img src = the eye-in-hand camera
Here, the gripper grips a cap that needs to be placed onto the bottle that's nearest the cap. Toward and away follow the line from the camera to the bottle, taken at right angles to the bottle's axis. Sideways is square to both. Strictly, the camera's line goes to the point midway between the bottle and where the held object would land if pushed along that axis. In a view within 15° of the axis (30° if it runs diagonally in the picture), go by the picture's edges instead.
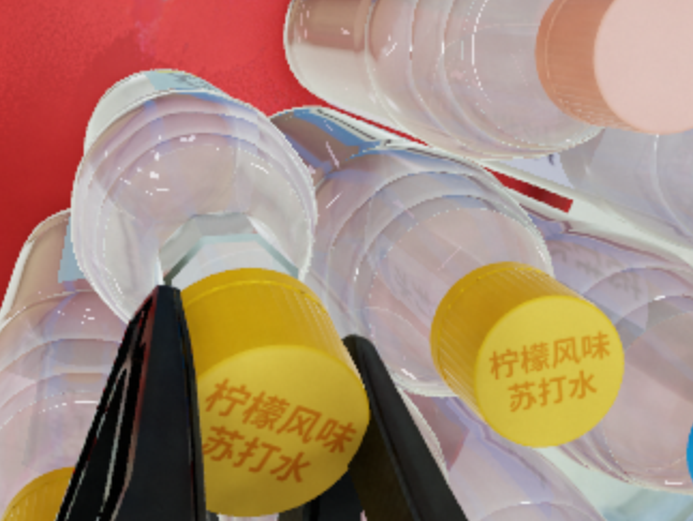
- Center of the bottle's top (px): (232, 301)
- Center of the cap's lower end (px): (238, 353)
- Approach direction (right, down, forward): [-0.12, -0.12, 0.99]
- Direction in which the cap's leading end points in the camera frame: [-0.18, -0.35, 0.92]
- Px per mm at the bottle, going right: 5.7
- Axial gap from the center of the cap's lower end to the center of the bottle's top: 14.5 mm
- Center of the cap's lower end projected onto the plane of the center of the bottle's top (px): (225, 319)

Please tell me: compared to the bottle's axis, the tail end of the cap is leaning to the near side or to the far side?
Far side

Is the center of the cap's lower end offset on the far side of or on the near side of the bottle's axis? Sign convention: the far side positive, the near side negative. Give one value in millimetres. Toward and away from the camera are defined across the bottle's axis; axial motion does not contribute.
2.6

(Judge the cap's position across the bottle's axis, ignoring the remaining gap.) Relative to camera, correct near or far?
Near
